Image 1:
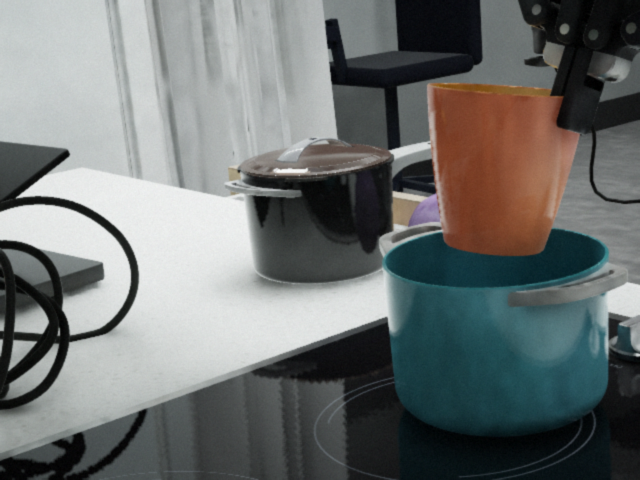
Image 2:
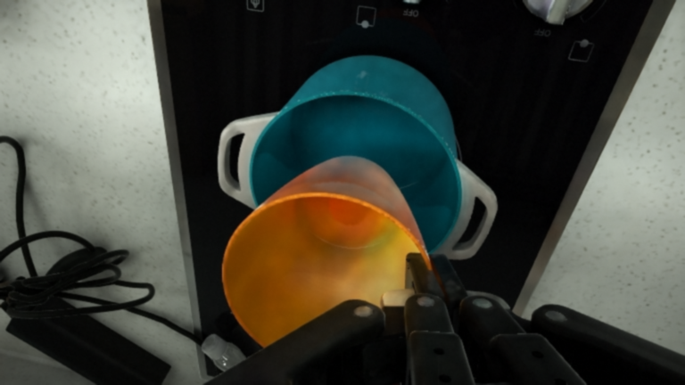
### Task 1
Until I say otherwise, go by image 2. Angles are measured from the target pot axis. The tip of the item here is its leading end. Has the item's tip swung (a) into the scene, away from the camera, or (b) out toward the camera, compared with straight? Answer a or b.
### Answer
a
